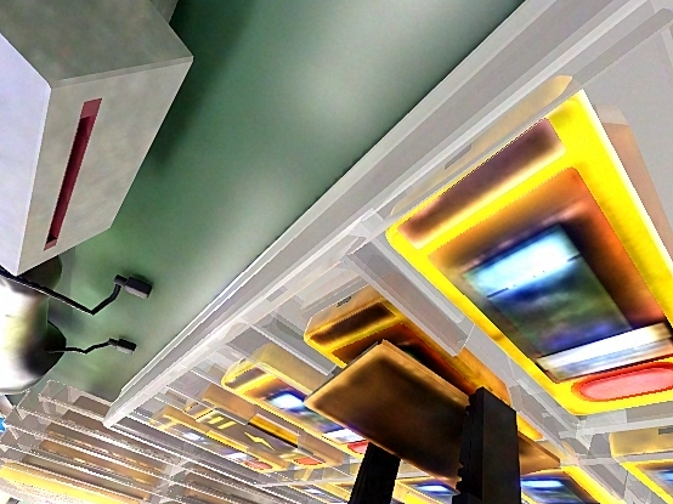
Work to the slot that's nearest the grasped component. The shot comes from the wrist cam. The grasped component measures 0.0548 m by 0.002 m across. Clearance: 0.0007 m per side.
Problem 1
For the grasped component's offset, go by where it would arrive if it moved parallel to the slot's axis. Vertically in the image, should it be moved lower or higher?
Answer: Lower
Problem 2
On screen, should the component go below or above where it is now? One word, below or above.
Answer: below
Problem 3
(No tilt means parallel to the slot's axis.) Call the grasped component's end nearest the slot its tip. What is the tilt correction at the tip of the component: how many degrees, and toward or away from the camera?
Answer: 6° toward the camera
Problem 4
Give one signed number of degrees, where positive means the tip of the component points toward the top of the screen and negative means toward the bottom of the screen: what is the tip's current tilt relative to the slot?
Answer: -14
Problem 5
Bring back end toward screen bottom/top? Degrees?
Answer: Toward screen bottom, 14°
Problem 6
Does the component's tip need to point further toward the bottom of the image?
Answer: No
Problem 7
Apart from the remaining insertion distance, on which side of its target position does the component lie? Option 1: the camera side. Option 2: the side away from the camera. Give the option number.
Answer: 1
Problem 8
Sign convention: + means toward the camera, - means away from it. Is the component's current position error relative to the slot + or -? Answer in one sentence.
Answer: The error is +.
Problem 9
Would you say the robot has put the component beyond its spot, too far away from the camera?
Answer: No
